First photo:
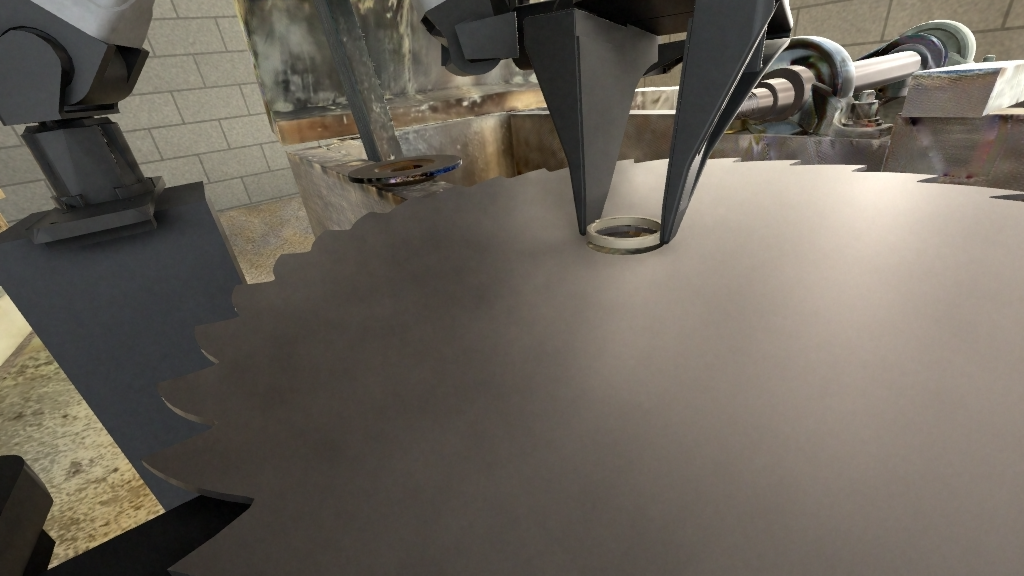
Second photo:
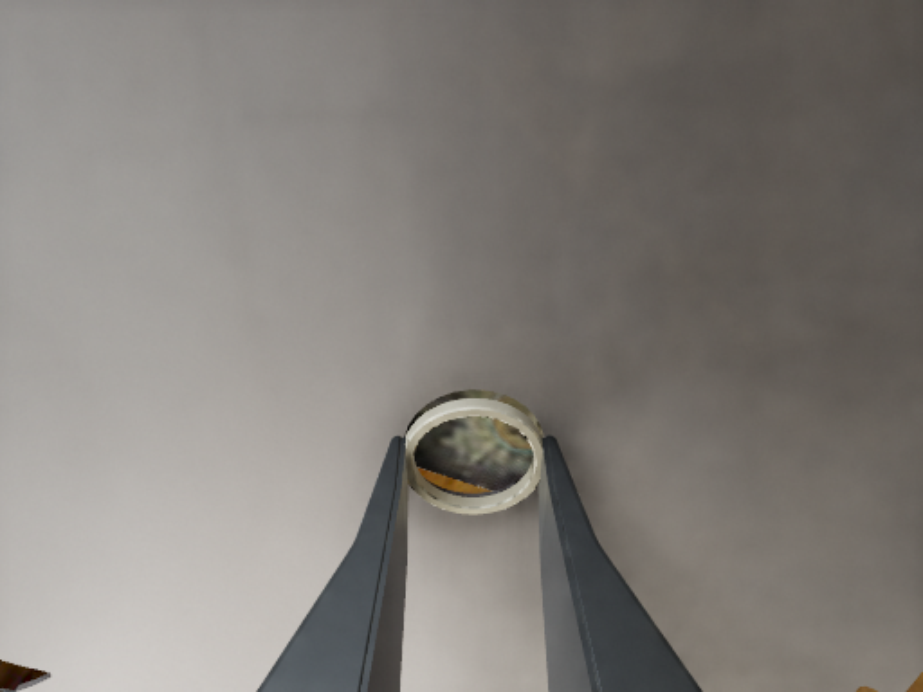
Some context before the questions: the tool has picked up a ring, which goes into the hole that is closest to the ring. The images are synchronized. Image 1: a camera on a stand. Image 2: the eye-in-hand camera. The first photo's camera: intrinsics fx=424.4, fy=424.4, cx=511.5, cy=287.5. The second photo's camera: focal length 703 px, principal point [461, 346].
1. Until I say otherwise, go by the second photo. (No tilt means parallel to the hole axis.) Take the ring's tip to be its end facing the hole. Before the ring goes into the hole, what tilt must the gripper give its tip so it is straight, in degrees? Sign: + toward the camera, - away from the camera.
-2°
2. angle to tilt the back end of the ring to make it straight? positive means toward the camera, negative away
+2°
